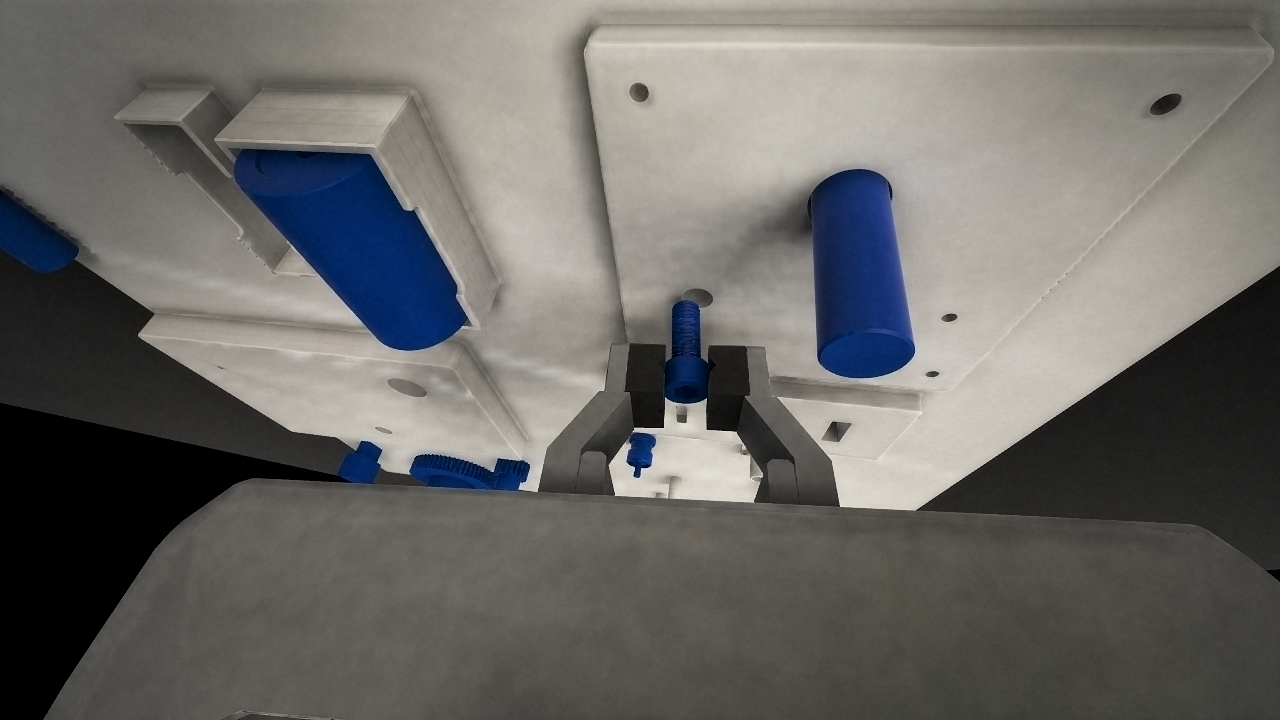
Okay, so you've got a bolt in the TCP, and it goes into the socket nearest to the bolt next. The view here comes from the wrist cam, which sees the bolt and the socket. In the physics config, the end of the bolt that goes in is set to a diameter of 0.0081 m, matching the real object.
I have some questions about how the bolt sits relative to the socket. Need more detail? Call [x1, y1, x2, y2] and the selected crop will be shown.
[600, 230, 760, 390]
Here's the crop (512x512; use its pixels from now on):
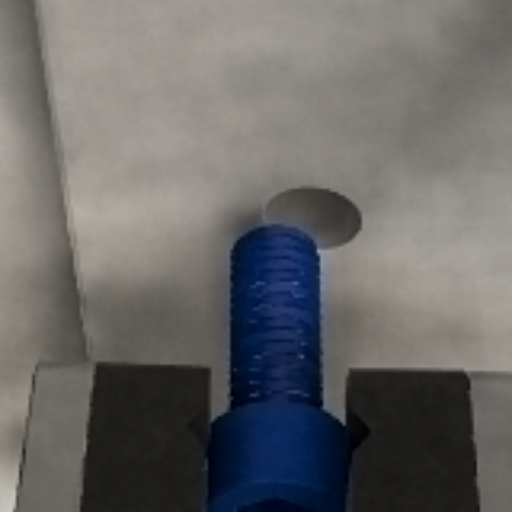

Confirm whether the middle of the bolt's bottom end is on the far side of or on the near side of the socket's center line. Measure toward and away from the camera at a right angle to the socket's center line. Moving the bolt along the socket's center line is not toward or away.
Far side

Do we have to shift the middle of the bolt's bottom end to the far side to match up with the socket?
No

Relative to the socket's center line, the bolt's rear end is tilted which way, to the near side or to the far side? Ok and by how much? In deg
1 deg to the near side

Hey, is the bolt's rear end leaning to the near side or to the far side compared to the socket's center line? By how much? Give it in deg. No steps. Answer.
1 deg to the near side

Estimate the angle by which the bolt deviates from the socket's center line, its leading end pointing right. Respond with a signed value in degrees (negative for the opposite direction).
-6

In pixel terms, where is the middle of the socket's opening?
[311, 220]

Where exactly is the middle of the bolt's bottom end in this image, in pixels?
[275, 253]

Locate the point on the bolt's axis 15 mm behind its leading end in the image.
[275, 388]

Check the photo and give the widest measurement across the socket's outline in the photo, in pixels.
97

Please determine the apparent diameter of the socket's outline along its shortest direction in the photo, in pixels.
61

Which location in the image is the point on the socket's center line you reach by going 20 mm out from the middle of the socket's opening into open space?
[290, 401]

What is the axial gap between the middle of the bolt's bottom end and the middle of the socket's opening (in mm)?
3.6

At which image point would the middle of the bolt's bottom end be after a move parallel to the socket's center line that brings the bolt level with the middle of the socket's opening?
[279, 222]

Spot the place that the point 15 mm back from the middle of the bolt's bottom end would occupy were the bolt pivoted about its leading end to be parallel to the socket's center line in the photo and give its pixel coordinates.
[257, 389]
